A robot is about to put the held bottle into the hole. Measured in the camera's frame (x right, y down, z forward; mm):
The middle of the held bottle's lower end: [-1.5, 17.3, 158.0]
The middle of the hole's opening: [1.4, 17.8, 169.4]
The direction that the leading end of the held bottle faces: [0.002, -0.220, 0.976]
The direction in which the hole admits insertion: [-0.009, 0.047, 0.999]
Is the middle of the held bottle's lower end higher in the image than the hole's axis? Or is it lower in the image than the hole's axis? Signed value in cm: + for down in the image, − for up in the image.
0.0
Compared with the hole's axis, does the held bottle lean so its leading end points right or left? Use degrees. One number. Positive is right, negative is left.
1
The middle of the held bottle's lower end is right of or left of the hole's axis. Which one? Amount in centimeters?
Left, 0.3 cm
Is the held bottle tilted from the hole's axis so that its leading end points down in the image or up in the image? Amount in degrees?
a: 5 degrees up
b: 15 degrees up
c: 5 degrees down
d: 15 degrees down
b
